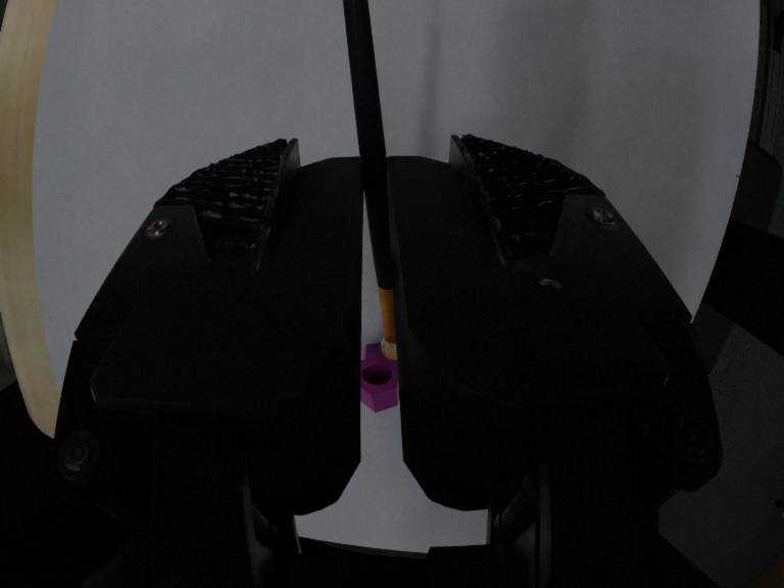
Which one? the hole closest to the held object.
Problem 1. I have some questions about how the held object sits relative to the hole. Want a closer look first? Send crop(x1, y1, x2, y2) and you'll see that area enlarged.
crop(350, 270, 480, 400)
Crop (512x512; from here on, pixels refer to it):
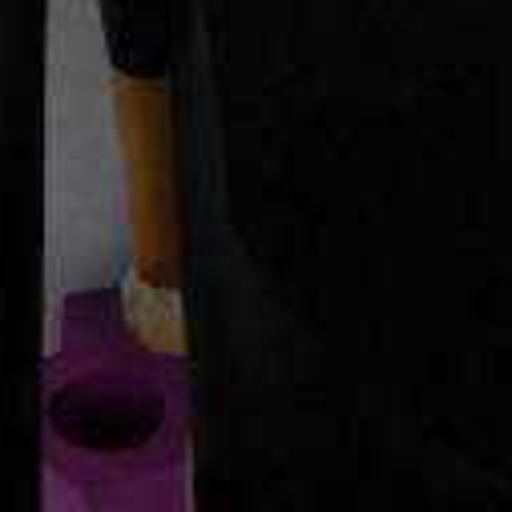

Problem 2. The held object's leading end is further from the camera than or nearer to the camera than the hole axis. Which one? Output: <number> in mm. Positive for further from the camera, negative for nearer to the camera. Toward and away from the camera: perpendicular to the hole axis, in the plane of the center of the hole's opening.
2

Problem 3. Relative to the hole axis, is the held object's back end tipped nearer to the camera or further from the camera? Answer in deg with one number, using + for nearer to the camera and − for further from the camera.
4

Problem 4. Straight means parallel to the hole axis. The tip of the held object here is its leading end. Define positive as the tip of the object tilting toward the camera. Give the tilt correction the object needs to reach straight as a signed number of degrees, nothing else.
4

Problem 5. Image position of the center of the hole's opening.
(106, 410)

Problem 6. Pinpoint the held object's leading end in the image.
(180, 337)

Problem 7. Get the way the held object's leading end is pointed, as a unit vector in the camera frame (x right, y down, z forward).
[0.07, 0.62, 0.78]

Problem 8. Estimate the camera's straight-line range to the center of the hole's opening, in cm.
18.8 cm

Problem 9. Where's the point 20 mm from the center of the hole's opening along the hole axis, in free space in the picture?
(89, 318)

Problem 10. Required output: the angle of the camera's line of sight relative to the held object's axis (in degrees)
30 deg

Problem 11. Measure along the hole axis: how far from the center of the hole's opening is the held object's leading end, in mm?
11 mm

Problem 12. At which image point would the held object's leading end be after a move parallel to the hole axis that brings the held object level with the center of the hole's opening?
(185, 388)
